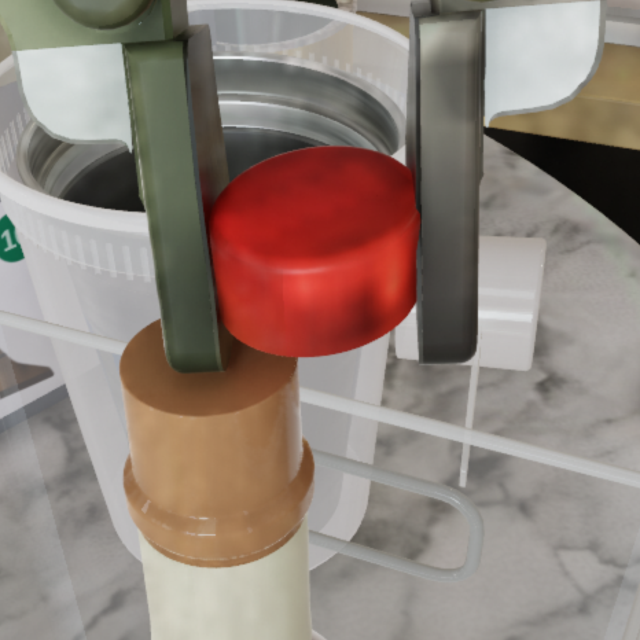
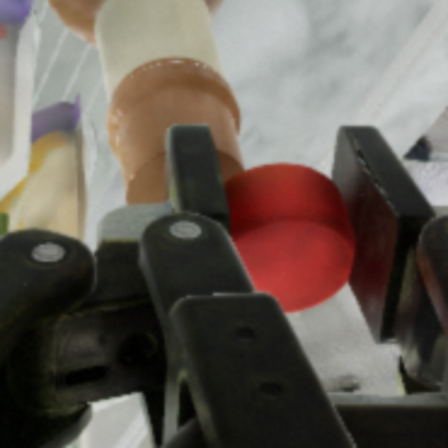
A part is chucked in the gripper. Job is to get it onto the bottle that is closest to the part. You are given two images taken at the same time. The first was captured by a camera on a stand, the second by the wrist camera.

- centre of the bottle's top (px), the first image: (207, 357)
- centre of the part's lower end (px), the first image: (318, 291)
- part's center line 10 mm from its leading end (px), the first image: (311, 217)
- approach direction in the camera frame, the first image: [0.05, 0.67, 0.74]
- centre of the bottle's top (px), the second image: (186, 193)
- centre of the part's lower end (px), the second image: (272, 216)
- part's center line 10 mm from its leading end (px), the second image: (279, 258)
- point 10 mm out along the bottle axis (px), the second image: (193, 232)
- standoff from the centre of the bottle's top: 8.3 mm
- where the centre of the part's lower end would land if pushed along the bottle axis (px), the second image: (263, 184)
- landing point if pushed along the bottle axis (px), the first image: (319, 347)
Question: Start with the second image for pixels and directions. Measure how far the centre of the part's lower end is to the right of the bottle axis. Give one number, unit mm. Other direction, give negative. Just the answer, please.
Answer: 13.9
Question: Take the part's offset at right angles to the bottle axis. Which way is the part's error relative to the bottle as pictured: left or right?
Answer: Right
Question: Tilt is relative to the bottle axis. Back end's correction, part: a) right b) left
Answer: a
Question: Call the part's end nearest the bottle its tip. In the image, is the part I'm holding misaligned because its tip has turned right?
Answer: Yes
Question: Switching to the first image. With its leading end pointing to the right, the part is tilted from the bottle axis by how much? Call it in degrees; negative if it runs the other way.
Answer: 4
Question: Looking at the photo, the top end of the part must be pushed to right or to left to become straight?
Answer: right
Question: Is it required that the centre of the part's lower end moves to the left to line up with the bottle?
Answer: yes
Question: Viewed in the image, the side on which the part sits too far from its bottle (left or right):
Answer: Right
